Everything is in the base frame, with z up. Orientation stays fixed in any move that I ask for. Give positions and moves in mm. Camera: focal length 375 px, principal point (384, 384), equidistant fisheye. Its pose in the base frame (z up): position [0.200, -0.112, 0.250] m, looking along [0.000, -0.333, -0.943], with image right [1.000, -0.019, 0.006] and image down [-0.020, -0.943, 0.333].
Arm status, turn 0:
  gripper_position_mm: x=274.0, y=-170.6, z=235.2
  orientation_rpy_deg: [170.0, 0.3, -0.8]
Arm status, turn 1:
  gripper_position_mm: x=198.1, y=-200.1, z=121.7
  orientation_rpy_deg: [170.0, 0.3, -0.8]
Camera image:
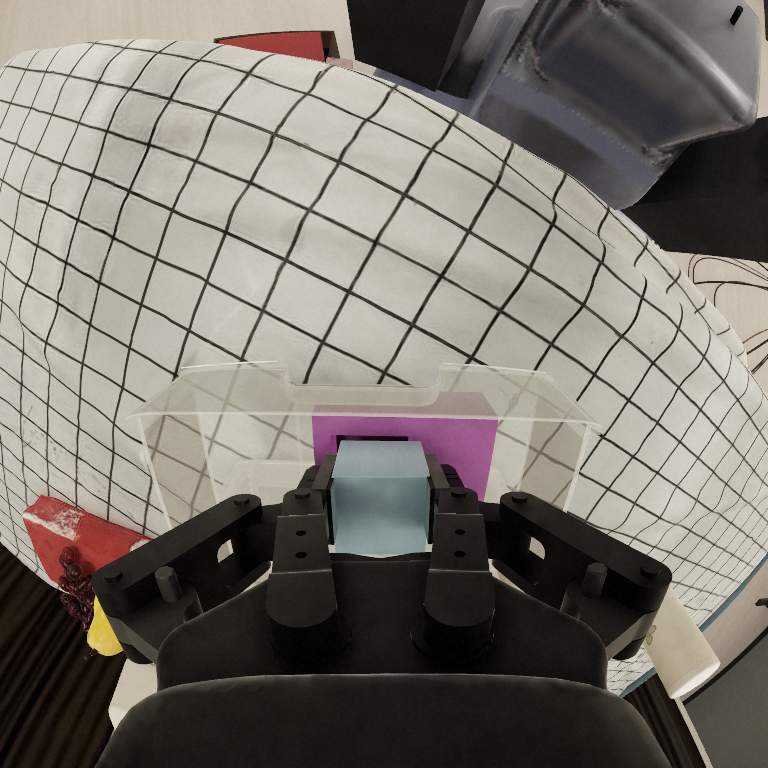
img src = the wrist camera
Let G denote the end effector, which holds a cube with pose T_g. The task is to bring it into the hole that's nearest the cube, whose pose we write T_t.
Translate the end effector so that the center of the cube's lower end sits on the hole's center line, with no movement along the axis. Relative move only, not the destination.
x=-4.3, y=-0.2, z=0.0
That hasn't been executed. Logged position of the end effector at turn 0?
x=274.0, y=-170.6, z=235.2
